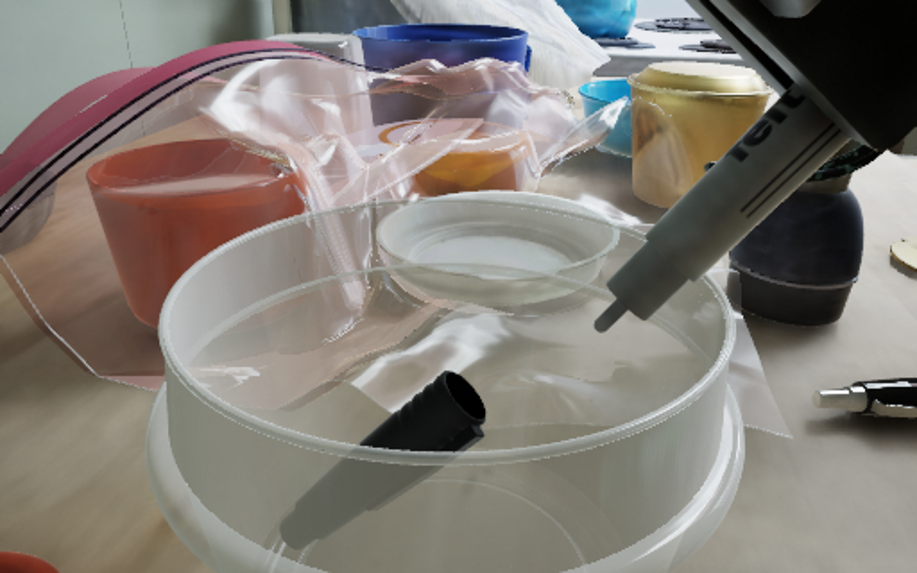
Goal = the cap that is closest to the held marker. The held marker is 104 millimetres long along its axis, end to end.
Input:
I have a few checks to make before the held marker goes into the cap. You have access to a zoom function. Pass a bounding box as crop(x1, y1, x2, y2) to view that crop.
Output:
crop(400, 130, 800, 530)
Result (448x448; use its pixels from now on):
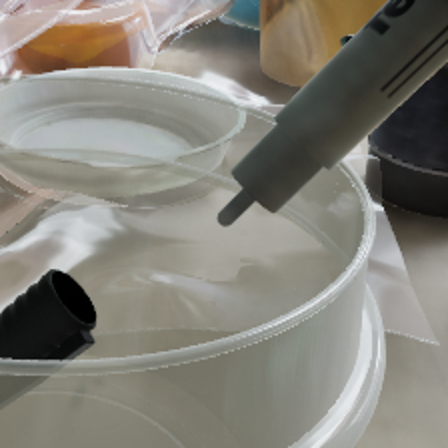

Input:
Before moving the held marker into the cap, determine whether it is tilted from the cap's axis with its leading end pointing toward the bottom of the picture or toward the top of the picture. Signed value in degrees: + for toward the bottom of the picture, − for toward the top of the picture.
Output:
6

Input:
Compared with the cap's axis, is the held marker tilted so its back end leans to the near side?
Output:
yes

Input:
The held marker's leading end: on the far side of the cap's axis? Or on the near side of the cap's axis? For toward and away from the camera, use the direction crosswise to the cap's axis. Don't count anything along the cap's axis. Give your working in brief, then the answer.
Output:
Leading end at (219, 224), cap at (73, 297)
Gap along the axis ≈ 28.4 mm
Pushed straight in, it lands at (82, 331)
Its miss has a component of 13.5 px to the near side
Scale that way ≈ 2.36 px/mm
Offset = 13.5 / 2.36 = 5.7 mm
So: near side
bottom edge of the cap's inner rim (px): (93, 323)
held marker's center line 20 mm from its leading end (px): (317, 128)
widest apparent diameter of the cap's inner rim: 64 px
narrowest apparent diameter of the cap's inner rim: 24 px
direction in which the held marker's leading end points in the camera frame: [-0.64, 0.70, 0.32]
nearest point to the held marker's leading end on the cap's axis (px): (202, 193)
